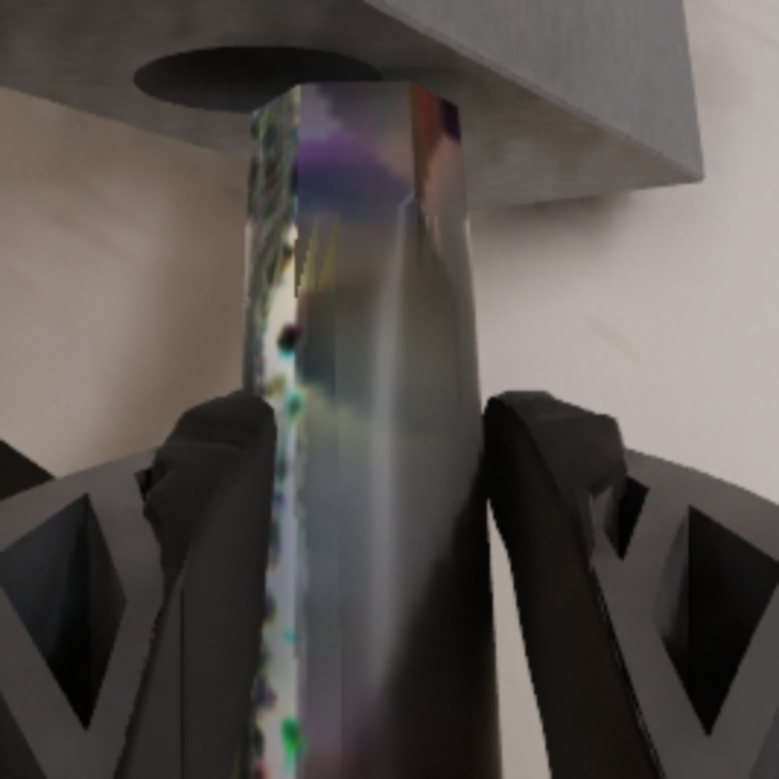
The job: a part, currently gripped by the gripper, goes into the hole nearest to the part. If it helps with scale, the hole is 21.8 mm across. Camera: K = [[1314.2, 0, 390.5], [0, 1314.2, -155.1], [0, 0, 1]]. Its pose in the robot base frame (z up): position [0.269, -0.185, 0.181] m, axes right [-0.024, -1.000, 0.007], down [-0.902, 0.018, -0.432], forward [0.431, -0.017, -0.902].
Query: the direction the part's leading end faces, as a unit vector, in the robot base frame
[1.00, 0.01, -0.03]
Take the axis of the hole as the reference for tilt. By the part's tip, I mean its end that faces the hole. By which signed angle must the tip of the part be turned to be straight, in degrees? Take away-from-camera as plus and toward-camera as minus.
-2°
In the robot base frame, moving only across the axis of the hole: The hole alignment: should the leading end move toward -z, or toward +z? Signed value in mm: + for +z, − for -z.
2.9
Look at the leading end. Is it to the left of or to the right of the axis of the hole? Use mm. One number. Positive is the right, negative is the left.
8.5
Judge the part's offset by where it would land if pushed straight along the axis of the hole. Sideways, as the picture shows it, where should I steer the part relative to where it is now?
Further left
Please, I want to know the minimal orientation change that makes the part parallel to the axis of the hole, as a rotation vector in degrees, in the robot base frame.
[0, -2, -1]
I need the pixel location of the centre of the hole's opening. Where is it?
x=259, y=82
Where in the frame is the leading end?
x=355, y=108
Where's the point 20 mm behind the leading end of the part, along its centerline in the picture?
x=361, y=347
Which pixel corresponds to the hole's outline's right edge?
x=384, y=81
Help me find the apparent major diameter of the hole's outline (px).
250 px
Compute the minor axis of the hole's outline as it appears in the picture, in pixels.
67 px
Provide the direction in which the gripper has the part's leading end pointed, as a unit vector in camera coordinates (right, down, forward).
[-0.04, -0.89, 0.46]
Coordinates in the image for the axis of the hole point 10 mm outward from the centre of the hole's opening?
x=257, y=198
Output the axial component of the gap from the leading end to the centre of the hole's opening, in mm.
1.8 mm
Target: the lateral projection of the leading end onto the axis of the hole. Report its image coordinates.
x=259, y=102
